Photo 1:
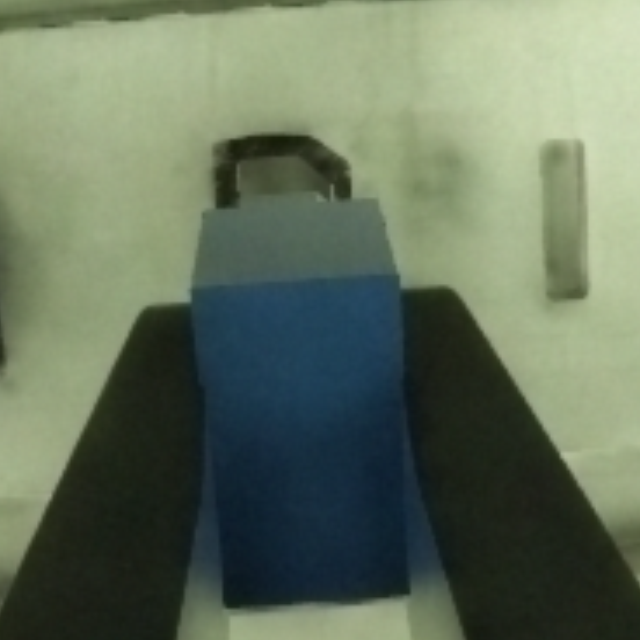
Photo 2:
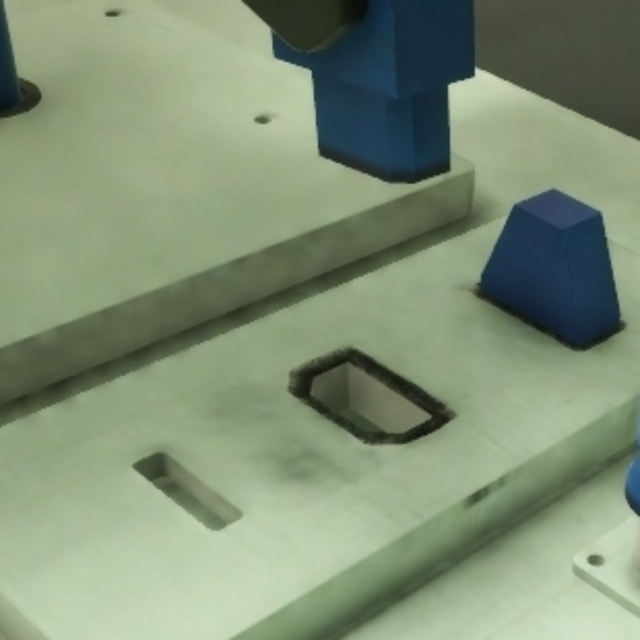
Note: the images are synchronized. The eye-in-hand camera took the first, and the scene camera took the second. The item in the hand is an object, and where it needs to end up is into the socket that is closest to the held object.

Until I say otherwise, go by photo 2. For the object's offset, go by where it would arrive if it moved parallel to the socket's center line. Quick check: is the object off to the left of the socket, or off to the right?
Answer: It's off to the right.
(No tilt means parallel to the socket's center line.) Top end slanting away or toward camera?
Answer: away
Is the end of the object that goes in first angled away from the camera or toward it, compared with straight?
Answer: toward
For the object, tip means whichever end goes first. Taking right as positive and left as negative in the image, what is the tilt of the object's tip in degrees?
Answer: 3°
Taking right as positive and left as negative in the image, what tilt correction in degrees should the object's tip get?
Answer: -3°
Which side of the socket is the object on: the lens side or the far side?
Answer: the lens side
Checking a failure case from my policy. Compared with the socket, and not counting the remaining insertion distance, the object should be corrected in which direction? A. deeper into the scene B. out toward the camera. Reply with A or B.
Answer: A
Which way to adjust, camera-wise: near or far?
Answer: Far.
